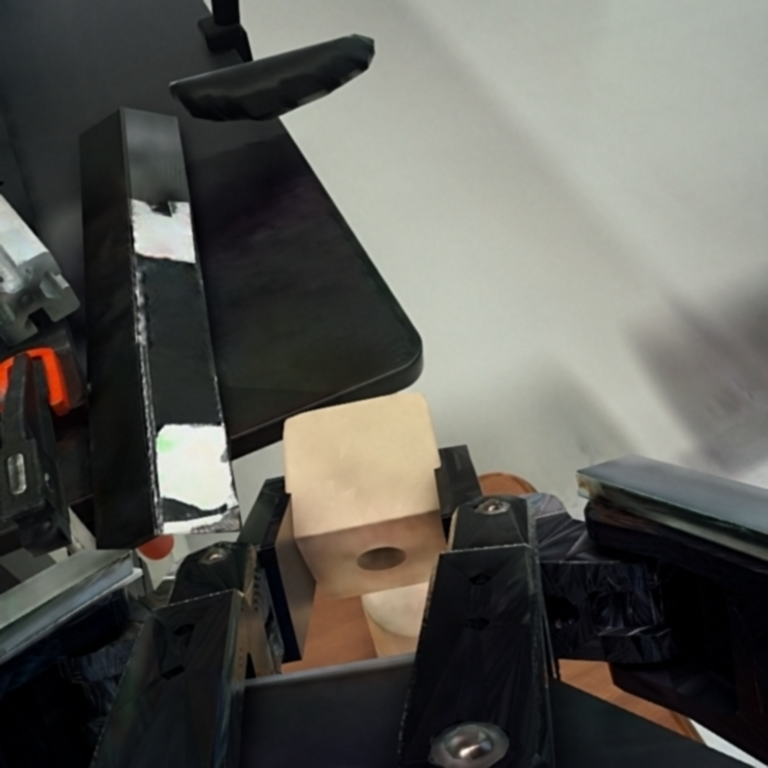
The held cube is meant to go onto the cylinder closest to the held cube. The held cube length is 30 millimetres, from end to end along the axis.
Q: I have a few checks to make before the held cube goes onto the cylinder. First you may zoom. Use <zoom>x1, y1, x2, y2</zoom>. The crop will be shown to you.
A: <zoom>190, 408, 550, 768</zoom>
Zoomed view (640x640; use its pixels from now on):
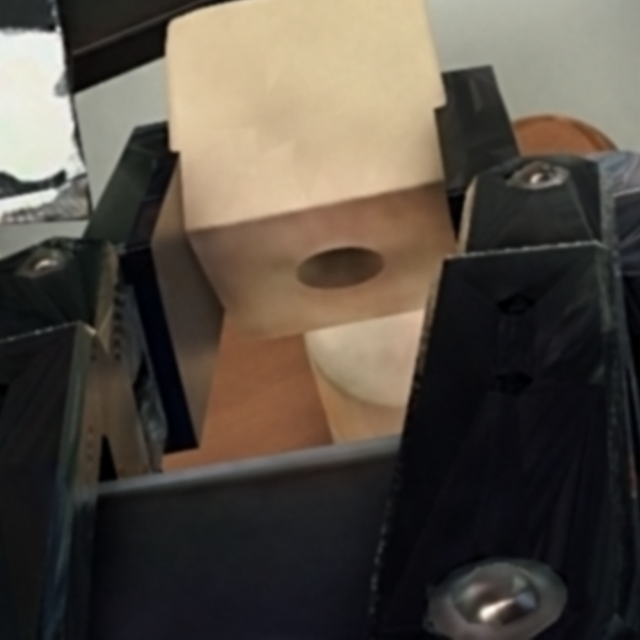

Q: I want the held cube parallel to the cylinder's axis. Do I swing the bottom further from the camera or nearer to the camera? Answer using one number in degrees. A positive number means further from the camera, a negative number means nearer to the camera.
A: 0.9

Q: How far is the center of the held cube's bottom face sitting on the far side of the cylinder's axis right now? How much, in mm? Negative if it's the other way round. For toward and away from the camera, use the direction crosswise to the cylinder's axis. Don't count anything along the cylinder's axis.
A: -4.5

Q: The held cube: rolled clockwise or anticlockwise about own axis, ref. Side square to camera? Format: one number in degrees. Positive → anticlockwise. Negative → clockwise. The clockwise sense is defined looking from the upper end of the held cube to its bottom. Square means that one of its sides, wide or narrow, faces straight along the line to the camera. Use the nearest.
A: -9.9

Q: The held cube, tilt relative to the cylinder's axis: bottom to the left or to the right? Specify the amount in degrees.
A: right, 4.0°

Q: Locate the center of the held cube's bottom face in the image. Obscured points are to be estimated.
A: x=346, y=217

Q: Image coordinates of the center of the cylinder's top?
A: x=396, y=309

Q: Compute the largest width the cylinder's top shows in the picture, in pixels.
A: 195 px

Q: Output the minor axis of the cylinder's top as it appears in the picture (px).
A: 184 px

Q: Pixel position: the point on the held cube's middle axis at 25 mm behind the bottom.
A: x=310, y=114

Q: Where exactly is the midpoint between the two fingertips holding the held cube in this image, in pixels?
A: x=329, y=174

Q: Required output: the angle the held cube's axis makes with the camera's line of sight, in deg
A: 28.1°

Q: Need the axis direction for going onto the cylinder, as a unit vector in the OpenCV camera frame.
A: [0.09, 0.60, 0.80]

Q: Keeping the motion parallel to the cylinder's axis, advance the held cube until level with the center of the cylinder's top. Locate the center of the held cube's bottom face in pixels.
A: x=370, y=343
